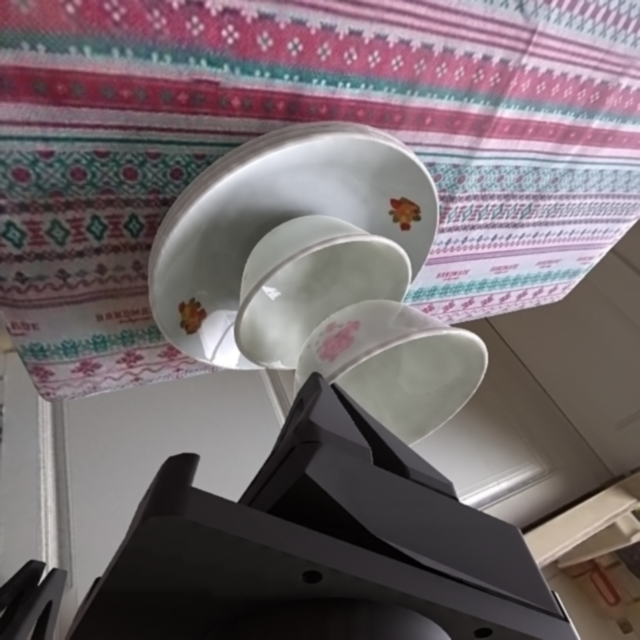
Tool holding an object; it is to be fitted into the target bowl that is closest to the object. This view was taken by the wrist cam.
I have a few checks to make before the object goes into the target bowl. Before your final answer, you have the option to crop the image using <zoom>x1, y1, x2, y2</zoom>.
<zoom>190, 140, 510, 460</zoom>
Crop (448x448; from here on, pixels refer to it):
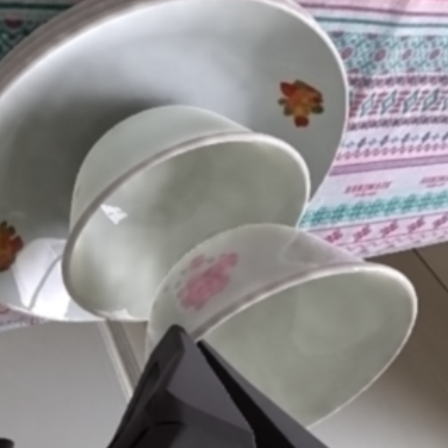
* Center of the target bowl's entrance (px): (193, 241)
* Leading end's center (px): (223, 273)
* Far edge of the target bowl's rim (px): (223, 293)
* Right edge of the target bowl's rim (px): (304, 180)
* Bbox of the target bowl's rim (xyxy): [71, 143, 303, 317]
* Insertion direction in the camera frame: [-0.38, -0.74, 0.55]
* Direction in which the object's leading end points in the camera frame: [-0.36, -0.66, 0.66]
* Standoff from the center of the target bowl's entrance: 11 mm
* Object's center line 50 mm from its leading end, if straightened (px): (280, 376)
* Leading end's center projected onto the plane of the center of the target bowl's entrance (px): (212, 253)
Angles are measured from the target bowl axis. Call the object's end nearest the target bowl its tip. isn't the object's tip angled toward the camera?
no
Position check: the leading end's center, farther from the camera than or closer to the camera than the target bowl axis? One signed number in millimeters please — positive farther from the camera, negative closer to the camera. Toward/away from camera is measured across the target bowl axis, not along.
+15
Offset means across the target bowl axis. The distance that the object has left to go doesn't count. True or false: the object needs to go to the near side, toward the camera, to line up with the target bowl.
True
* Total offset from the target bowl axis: 16 mm
